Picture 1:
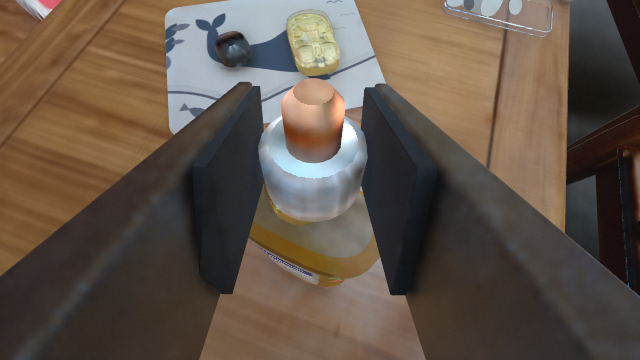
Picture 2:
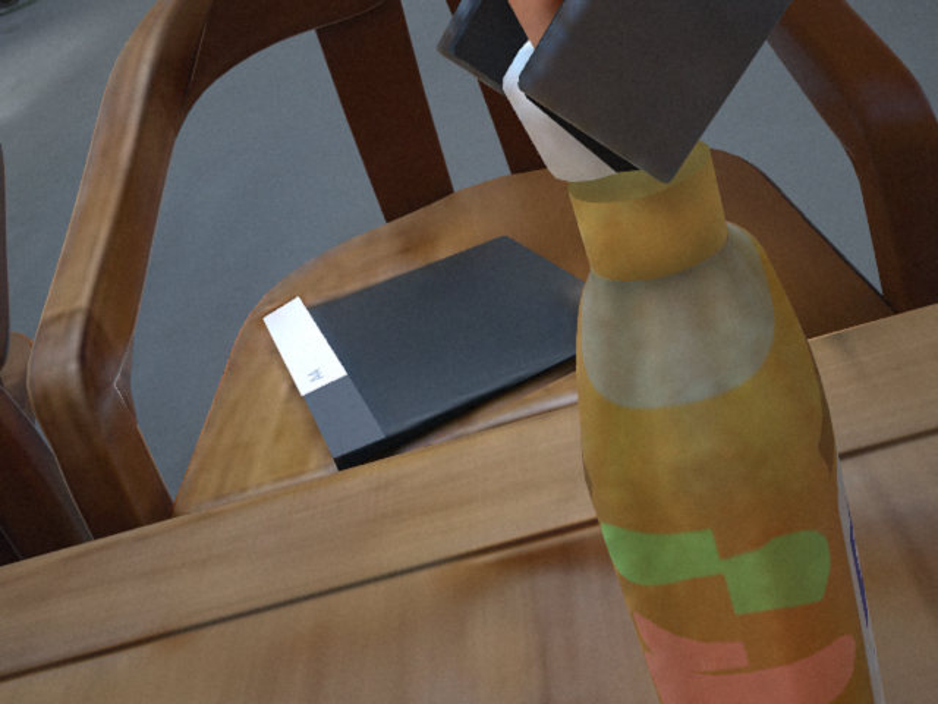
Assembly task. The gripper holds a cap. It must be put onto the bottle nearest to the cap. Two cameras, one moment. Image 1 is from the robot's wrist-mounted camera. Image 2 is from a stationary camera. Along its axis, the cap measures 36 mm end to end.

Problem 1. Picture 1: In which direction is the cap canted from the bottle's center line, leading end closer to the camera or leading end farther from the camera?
Closer
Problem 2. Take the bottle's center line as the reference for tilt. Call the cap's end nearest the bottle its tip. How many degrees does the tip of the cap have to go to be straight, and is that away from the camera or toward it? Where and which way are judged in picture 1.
12°, away from the camera
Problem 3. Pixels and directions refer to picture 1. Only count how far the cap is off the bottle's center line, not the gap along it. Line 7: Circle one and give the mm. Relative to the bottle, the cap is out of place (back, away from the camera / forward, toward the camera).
Forward, toward the camera, 2.5 mm
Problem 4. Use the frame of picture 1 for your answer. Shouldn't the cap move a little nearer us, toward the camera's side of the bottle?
No
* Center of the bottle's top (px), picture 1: (298, 179)
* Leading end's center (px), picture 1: (313, 179)
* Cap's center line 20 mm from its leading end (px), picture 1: (313, 138)
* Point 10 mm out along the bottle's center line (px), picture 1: (297, 168)
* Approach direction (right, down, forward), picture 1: [-0.02, 0.37, 0.93]
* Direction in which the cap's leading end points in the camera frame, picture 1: [-0.02, 0.56, 0.83]
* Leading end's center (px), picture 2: (627, 126)
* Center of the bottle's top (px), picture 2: (637, 168)
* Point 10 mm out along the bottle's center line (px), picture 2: (623, 114)
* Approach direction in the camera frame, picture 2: [0.31, 0.82, 0.48]
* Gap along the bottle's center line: 5.9 mm
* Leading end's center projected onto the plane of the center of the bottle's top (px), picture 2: (635, 156)
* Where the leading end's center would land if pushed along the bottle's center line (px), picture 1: (313, 185)
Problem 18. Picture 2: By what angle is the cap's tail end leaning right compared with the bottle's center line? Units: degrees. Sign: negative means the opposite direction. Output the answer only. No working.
-11
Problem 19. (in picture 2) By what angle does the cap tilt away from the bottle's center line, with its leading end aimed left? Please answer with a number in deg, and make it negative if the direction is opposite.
-11
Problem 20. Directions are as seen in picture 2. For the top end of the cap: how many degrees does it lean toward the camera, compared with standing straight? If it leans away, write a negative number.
+5°
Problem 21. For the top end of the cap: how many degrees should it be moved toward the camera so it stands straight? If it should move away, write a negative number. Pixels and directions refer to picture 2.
-5°
